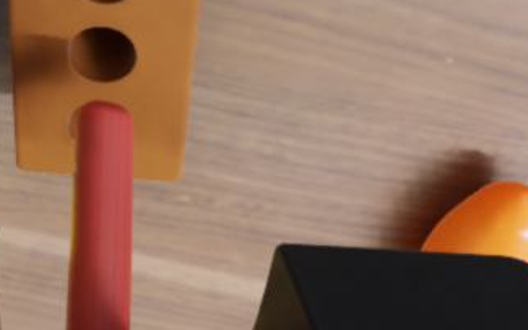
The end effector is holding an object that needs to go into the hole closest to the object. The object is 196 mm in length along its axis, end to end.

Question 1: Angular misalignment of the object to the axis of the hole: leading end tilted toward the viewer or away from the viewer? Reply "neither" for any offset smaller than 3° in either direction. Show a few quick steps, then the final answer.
If it were straight, the object would be seen about 41° from end-on
It's seen about 60° from end-on
Its rear end leans 60 - 41 = 19° away from the viewer, so its leading end points toward the viewer
So: toward

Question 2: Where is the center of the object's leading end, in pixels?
(104, 106)

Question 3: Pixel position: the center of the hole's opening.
(101, 55)

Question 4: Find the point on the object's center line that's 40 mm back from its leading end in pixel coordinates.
(86, 265)

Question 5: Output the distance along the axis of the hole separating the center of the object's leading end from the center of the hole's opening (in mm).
22.0 mm

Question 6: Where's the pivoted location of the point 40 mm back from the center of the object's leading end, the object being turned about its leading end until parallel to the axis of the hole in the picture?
(94, 233)

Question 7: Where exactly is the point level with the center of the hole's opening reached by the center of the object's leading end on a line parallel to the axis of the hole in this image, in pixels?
(109, 56)
